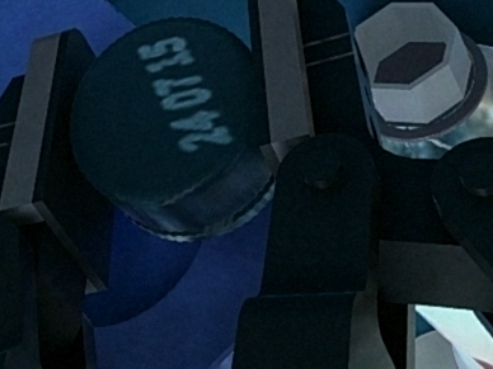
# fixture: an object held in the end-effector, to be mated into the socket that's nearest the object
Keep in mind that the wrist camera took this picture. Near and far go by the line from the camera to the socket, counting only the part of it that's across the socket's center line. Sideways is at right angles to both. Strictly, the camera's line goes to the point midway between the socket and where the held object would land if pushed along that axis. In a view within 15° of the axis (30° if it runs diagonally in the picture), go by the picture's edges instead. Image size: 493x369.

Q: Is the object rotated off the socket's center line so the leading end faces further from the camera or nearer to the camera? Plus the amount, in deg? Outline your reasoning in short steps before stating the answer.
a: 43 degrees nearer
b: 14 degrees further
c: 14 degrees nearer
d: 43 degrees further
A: If it were straight, the object would be seen about 42° from end-on
It's seen about 28° from end-on
Its tail end leans 42 - 28 = 14° nearer to the camera, so its leading end points further from the camera
Answer: b
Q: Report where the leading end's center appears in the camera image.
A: (199, 145)
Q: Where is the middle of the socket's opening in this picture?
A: (118, 232)
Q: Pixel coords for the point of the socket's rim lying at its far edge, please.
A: (73, 178)
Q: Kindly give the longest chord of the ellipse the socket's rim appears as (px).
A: 204 px
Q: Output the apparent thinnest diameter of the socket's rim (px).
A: 145 px
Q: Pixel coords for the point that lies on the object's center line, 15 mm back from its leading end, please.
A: (167, 110)
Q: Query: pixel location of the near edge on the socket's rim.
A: (170, 294)
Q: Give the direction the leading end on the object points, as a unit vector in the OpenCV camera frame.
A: [0.30, 0.47, 0.83]
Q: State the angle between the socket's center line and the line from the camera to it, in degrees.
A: 42 degrees
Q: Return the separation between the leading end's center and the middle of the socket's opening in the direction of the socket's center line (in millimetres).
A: 13.1 mm
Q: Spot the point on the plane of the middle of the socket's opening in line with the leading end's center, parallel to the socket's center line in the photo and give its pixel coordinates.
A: (233, 186)
